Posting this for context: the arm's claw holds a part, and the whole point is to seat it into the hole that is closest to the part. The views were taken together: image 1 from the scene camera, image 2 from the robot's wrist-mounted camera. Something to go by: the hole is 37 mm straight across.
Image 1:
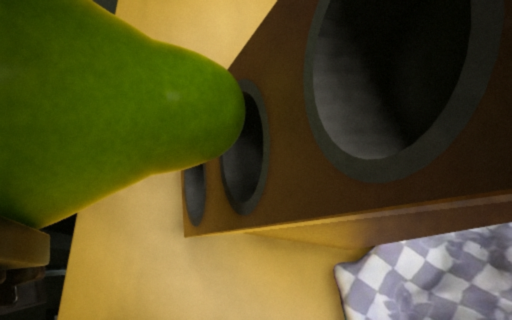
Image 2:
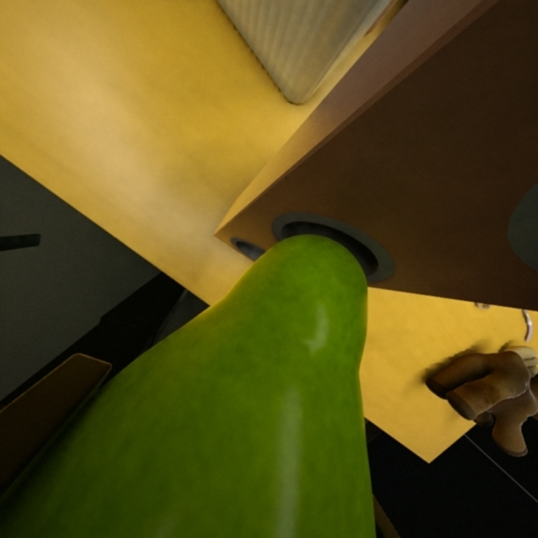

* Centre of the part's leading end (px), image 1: (239, 113)
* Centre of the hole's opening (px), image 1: (240, 147)
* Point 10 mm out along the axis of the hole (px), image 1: (211, 147)
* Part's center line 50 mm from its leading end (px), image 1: (56, 104)
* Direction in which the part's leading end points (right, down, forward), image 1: [0.91, -0.01, 0.41]
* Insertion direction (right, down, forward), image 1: [0.91, 0.00, 0.40]
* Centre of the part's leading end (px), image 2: (327, 246)
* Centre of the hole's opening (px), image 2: (323, 253)
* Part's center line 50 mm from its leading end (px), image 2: (244, 414)
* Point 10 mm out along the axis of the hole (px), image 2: (312, 275)
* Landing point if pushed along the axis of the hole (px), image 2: (331, 237)
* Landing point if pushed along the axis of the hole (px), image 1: (249, 113)

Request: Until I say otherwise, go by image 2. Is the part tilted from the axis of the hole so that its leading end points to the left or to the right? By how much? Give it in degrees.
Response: 0°

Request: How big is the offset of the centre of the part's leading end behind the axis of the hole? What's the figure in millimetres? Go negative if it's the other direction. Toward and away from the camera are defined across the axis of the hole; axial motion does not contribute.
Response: -13.4
